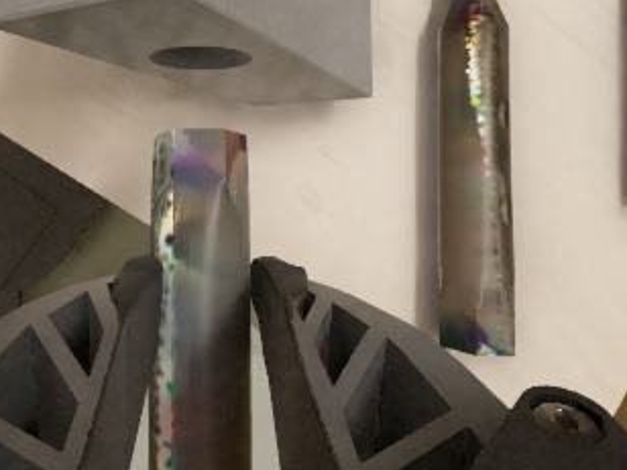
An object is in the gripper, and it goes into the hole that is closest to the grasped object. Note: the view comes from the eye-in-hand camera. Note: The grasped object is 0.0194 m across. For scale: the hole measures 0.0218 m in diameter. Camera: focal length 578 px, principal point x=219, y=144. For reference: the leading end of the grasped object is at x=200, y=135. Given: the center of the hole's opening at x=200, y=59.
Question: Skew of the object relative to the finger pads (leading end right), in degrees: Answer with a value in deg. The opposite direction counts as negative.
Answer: -1

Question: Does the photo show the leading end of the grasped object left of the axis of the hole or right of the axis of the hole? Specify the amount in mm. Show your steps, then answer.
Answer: Leading end at x=200, y=135, hole at x=200, y=59
Gap along the axis ≈ 16.5 mm
Pushed straight in, it lands at x=200, y=52
Its miss has a component of 0.5 px right
Scale that way ≈ 4.9 px/mm
Offset = 0.5 / 4.9 = 0.1 mm
So: 0.1 mm right

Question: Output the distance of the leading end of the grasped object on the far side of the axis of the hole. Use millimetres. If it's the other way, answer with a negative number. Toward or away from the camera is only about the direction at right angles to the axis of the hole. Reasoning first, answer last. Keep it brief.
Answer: Leading end at x=200, y=135, hole at x=200, y=59
Gap along the axis ≈ 16.5 mm
Pushed straight in, it lands at x=200, y=52
Its miss has a component of 6.4 px closer to the camera
Scale that way ≈ 1.14 px/mm
Offset = 6.4 / 1.14 = 5.6 mm
So: -5.6

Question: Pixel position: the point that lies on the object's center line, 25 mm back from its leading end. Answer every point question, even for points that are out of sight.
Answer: x=200, y=263

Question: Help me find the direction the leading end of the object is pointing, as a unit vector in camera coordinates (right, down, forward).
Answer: [-0.01, -0.99, 0.13]
